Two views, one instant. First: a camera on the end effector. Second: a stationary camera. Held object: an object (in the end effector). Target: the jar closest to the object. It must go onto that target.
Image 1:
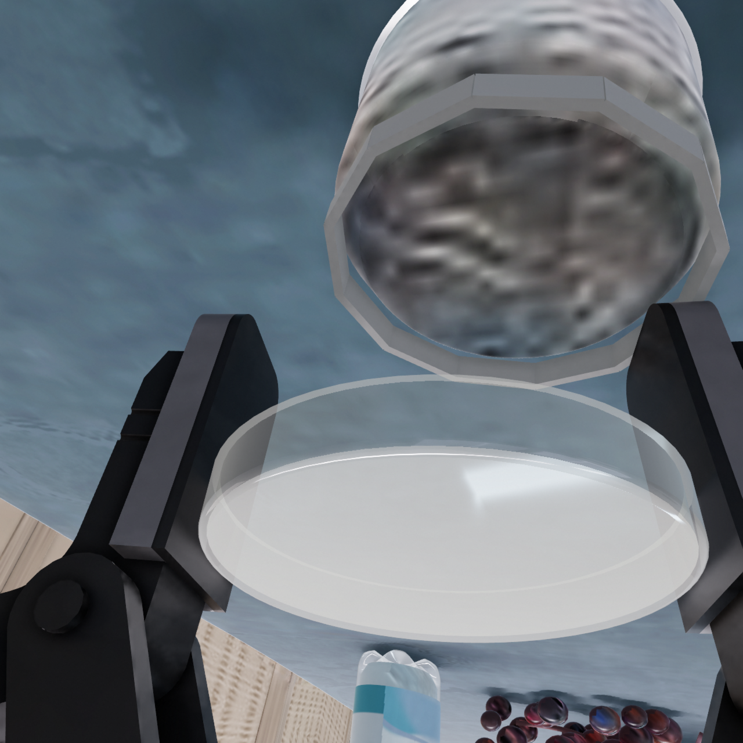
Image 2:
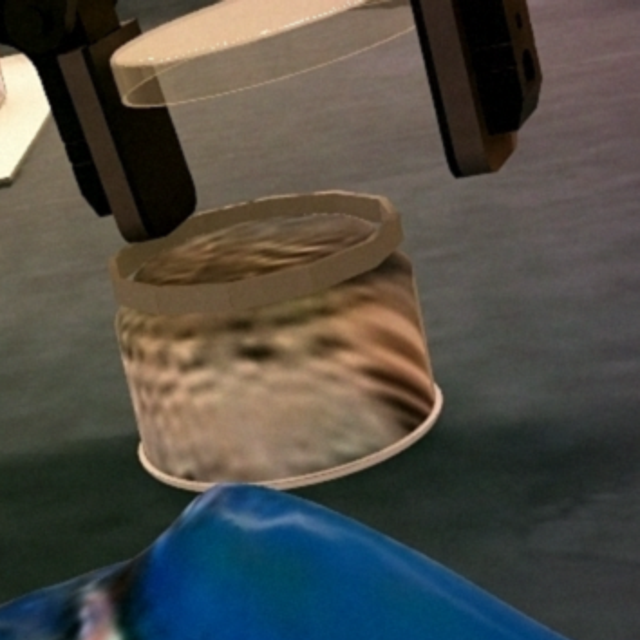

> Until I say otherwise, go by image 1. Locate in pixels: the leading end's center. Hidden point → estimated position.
(442, 514)
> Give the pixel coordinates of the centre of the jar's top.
(510, 275)
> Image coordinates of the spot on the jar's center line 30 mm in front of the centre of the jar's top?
(500, 469)
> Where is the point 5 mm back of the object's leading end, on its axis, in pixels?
(441, 552)
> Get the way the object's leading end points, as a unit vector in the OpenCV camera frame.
[0.08, -0.79, 0.61]
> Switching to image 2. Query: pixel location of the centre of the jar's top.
(250, 237)
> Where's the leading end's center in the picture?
(281, 50)
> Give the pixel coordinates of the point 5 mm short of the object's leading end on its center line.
(273, 22)
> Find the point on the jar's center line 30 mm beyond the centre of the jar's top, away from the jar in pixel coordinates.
(216, 72)
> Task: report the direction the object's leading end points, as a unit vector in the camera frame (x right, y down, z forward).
[0.31, 0.92, 0.26]
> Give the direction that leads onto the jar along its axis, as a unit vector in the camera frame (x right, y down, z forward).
[0.22, 0.93, 0.30]
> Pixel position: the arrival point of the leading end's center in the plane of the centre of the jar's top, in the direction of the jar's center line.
(312, 209)
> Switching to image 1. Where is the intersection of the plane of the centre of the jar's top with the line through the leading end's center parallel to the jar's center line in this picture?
(461, 340)
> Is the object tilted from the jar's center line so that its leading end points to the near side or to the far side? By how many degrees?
0 degrees
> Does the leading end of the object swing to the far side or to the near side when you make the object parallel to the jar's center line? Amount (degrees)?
0 degrees
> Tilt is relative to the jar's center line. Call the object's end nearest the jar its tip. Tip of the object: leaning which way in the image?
Left
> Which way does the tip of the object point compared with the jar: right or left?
Left
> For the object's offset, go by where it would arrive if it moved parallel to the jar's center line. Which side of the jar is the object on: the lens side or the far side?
the far side
